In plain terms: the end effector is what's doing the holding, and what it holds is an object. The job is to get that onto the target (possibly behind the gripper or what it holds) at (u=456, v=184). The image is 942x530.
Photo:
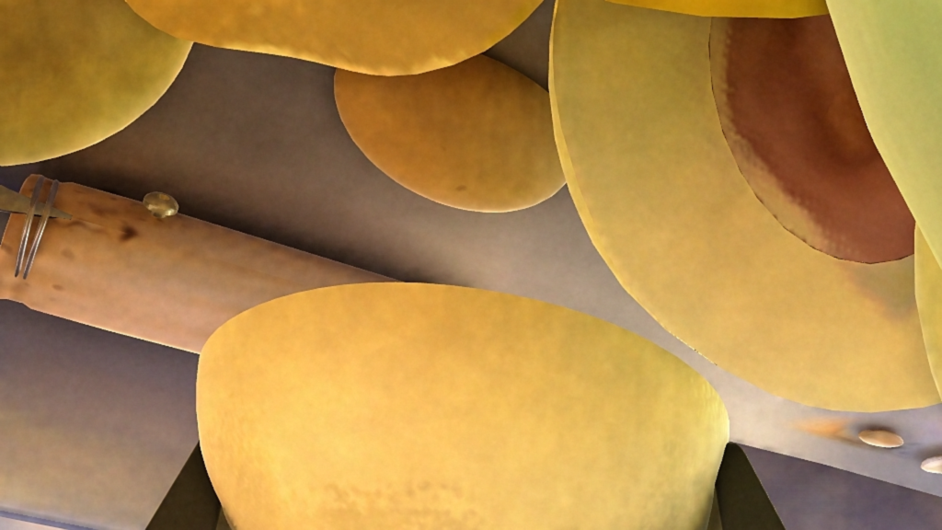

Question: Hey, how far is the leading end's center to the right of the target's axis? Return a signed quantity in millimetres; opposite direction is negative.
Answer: 5.0

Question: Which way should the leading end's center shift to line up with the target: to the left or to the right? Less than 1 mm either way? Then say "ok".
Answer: Left

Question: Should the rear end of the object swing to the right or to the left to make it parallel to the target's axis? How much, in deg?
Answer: 1 degree left

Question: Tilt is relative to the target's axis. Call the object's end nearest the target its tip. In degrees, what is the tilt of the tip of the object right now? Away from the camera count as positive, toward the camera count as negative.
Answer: +3°

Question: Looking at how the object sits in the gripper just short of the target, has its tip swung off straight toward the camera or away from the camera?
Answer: Its tip has swung 3° away from the camera.

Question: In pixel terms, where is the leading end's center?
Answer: x=471, y=413

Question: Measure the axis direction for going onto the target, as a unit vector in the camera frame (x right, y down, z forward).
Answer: [0.08, -0.85, 0.51]

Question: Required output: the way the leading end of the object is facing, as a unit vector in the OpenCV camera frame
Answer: [0.05, -0.83, 0.56]

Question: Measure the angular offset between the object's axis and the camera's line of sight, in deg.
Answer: 64

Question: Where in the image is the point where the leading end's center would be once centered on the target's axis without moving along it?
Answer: x=433, y=410

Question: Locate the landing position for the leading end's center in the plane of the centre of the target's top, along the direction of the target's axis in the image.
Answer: x=490, y=187

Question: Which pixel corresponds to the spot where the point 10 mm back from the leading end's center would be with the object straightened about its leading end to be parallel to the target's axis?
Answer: x=465, y=488

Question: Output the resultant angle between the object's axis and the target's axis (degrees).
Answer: 4
